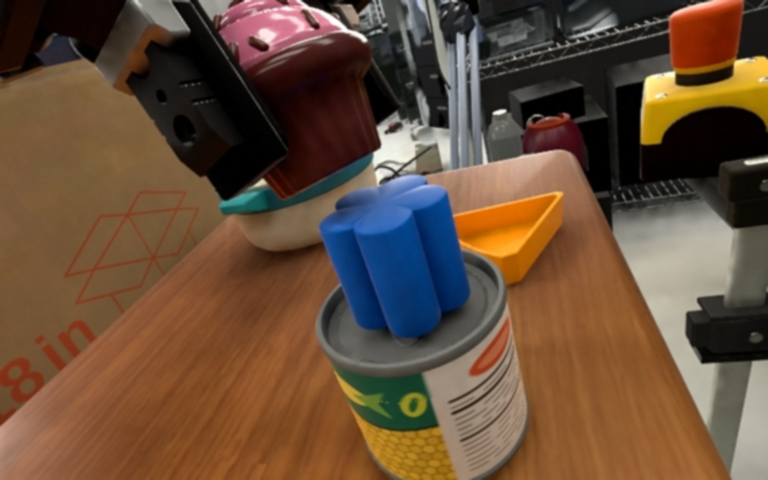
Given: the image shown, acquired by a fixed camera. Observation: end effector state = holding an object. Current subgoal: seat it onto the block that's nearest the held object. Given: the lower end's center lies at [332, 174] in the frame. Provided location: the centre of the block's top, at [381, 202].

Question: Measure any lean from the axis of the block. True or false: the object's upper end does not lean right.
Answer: true

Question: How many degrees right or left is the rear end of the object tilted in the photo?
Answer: 9° left.

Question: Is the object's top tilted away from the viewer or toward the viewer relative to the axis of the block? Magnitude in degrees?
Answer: away, 16 deg

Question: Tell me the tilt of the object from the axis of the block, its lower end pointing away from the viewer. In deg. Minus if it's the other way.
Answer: -16

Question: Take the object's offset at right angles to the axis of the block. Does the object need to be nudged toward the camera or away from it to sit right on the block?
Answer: Toward it

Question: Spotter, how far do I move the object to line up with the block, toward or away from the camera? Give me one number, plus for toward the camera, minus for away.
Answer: +5.1 mm
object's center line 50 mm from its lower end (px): [242, 8]
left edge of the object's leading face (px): [281, 201]
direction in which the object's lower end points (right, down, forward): [0.47, 0.87, 0.17]
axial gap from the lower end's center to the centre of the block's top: 11.0 mm
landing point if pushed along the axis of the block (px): [344, 207]
